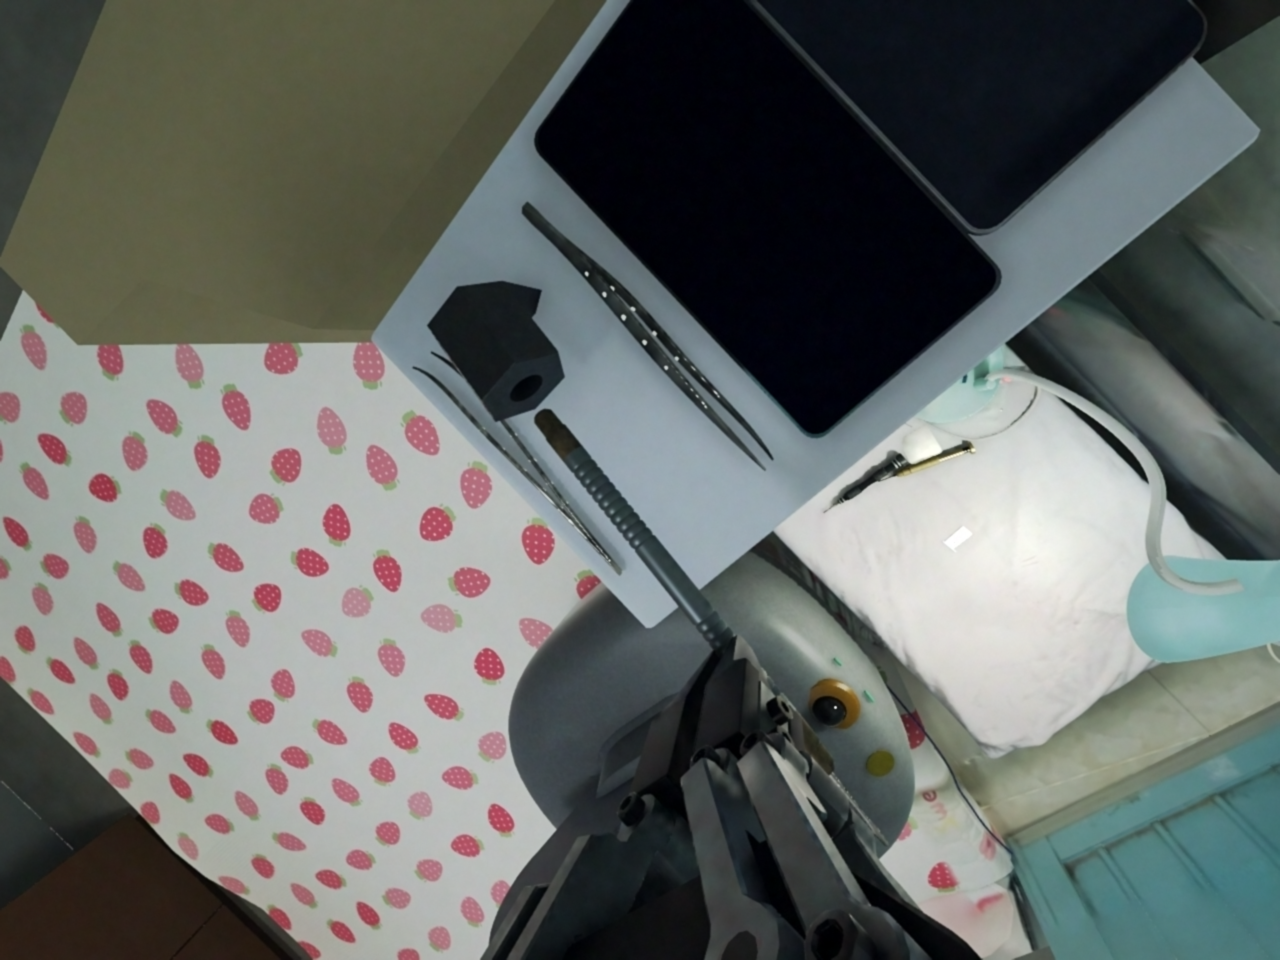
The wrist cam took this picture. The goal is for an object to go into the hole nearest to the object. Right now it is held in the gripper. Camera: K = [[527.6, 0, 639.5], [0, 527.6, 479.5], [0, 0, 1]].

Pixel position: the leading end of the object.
(540, 413)
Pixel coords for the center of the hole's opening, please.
(526, 388)
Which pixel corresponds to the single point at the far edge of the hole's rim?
(531, 395)
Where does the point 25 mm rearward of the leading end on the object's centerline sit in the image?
(586, 470)
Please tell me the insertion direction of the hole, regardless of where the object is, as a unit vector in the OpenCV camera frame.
[-0.60, -0.77, 0.23]
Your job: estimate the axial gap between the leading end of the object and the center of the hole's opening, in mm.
14
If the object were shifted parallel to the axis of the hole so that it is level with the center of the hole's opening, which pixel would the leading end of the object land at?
(517, 383)
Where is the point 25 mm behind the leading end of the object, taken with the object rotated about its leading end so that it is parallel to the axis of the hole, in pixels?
(584, 471)
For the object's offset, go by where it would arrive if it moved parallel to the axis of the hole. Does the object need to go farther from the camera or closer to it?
Farther from the camera, by 6 mm.
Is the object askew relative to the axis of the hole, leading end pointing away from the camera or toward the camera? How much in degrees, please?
4 deg toward
